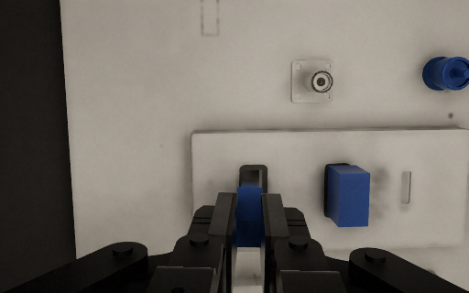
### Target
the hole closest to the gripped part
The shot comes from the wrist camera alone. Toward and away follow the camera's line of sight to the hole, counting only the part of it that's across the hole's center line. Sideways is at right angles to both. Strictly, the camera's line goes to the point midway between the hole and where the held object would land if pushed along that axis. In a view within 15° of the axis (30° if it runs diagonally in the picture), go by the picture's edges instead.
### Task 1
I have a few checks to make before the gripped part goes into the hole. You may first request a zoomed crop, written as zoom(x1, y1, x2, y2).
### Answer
zoom(210, 150, 310, 250)
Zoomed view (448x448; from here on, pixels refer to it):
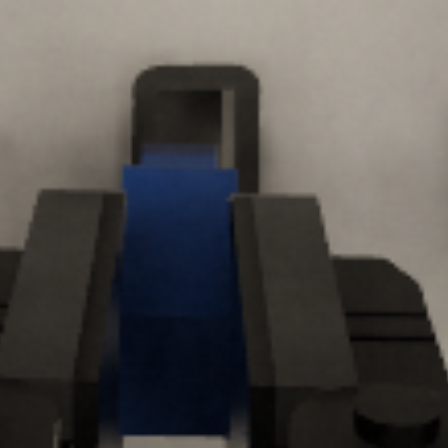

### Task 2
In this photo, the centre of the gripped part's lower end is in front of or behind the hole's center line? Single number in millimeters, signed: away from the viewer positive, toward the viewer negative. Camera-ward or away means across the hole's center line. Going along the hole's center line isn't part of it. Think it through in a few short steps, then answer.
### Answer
Leading end at (177, 241), hole at (196, 192)
Gap along the axis ≈ 9.6 mm
Pushed straight in, it lands at (167, 212)
Its miss has a component of 8.3 px away from the viewer
Scale that way ≈ 10.55 px/mm
Offset = 8.3 / 10.55 = 0.8 mm
So: 0.8

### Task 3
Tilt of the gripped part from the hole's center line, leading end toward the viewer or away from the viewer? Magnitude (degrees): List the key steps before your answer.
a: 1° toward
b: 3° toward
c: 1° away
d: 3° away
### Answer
Leading end at (177, 241)
20 mm back along its center line: (176, 338)
If it were straight, that would be at (203, 313)
The difference has a component of 14.7 px away from the viewer
At about 12.4 px/mm, that's 14.7 / 12.4 = 1.2 mm
Its back end leans asin(1.2 / 20) = 3° that way, so its leading end points toward the viewer
So: b
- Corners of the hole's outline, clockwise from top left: (155, 89), (237, 87), (236, 292), (156, 295)
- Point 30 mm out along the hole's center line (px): (238, 290)
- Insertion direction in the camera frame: [-0.07, -0.15, 0.99]
